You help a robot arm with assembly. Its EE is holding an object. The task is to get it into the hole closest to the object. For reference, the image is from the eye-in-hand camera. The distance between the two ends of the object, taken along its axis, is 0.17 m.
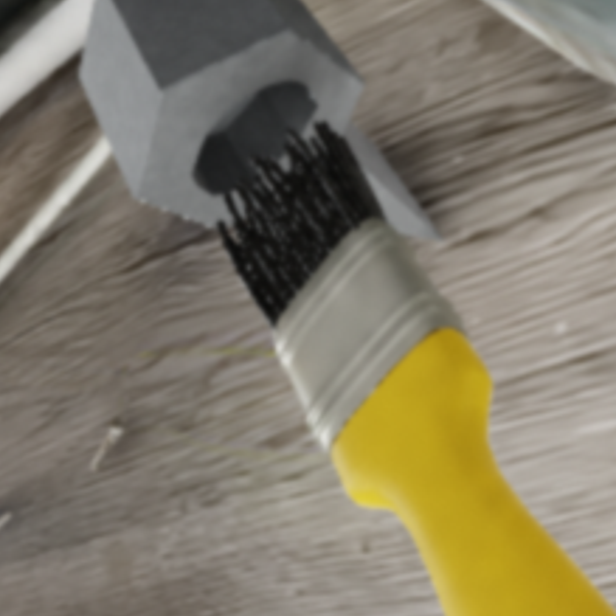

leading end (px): (279,187)
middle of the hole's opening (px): (251,139)
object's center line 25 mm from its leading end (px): (321,264)
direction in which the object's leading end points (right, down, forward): [-0.46, -0.67, 0.59]
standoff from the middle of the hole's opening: 17.8 mm
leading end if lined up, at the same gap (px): (289,199)
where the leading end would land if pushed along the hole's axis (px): (242,126)

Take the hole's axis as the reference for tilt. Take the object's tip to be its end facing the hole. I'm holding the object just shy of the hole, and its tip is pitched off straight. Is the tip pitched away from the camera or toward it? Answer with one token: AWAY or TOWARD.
AWAY

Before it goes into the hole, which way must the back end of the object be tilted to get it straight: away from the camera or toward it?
The back end must be tilted 18° away from the camera.

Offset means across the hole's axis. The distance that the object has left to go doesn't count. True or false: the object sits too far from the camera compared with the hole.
False

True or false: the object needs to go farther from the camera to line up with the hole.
True

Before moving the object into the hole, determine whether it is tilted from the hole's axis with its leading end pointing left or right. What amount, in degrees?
2° right

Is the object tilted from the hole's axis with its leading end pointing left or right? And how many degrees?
2° right
